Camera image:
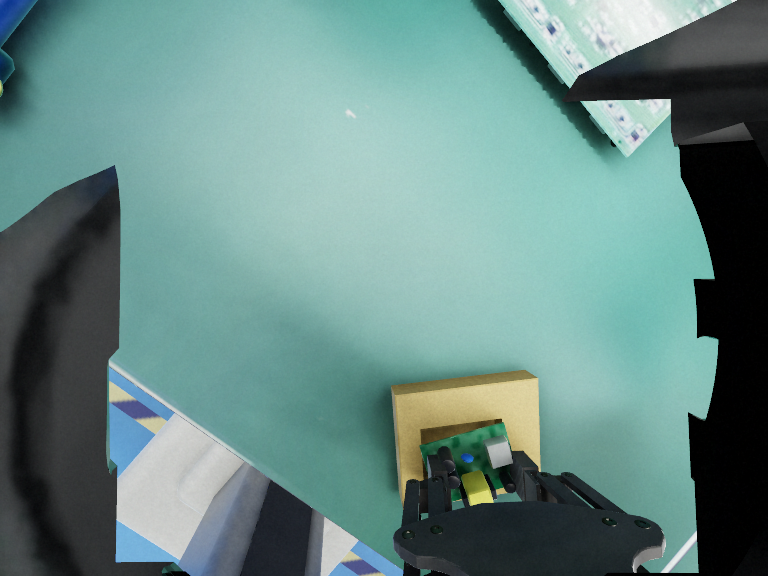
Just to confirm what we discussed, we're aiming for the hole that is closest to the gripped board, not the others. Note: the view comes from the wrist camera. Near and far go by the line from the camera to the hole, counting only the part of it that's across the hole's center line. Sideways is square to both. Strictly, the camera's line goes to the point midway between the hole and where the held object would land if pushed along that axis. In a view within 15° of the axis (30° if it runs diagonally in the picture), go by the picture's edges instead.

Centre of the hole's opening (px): x=463, y=453
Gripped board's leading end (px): x=469, y=463
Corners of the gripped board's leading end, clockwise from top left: x=419, y=445, x=503, y=421, x=520, y=481, x=436, y=504
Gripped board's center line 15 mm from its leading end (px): x=476, y=480
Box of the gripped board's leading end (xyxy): [419, 421, 520, 504]
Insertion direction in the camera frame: [-0.12, -0.10, 0.99]
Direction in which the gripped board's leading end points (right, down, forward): [0.01, -0.08, 1.00]
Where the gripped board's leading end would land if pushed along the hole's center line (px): x=463, y=453
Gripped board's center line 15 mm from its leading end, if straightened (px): x=480, y=481
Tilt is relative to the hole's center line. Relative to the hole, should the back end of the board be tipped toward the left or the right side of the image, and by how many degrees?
Toward the right side, 5.6 degrees
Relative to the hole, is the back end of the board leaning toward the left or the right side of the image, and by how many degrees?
Toward the left side, 5.6 degrees
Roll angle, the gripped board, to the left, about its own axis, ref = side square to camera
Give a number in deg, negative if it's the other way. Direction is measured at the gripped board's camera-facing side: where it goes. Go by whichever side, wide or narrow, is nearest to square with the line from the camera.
-5.8
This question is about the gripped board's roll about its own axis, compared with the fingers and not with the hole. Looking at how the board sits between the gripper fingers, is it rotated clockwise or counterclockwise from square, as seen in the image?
Counterclockwise
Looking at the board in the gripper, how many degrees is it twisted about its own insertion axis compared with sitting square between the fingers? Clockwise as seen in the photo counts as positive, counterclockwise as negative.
-13.5°
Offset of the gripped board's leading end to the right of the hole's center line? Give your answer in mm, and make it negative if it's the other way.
+0.4
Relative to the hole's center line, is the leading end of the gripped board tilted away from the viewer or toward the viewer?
Away
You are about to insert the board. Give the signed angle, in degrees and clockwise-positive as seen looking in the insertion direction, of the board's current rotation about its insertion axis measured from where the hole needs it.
-12.3°
